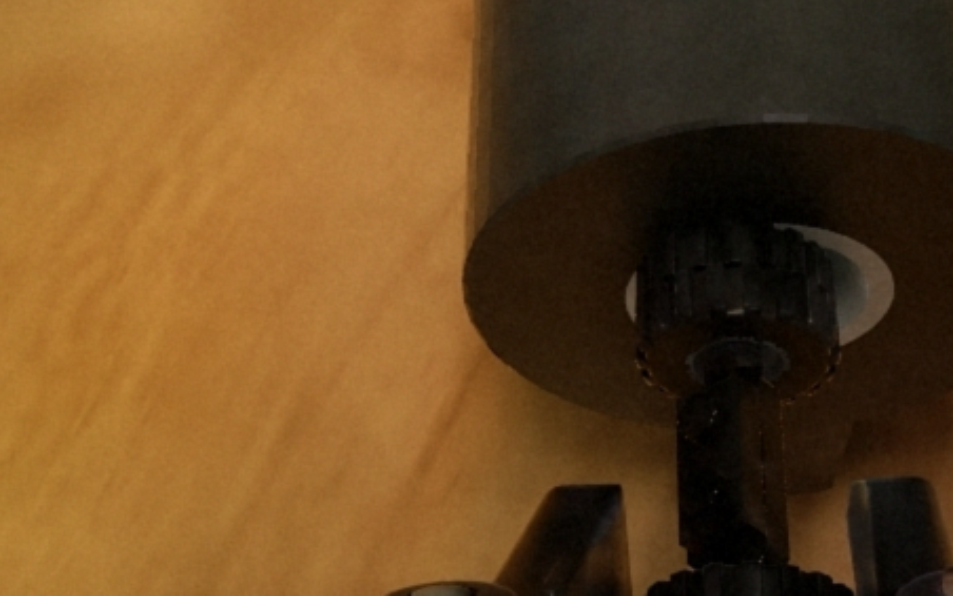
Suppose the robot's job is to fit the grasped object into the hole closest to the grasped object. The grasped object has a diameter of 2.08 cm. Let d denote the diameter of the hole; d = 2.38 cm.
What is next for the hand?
Shift the grasped object 2.5 mm right and 8.5 mm to the far side. Then guide it straight in.
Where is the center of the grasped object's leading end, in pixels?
(733, 271)
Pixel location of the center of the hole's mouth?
(758, 297)
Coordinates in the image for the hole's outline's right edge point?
(869, 291)
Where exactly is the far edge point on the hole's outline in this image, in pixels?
(762, 351)
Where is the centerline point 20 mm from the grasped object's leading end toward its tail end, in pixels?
(741, 439)
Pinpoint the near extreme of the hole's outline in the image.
(754, 237)
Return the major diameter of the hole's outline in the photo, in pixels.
219
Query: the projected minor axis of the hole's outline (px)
113
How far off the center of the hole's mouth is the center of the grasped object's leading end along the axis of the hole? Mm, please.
1.9 mm
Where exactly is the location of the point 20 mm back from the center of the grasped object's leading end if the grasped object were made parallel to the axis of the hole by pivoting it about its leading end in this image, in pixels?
(745, 441)
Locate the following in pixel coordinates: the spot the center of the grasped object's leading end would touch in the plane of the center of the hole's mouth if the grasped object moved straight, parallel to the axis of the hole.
(732, 256)
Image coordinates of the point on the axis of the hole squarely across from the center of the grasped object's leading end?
(759, 311)
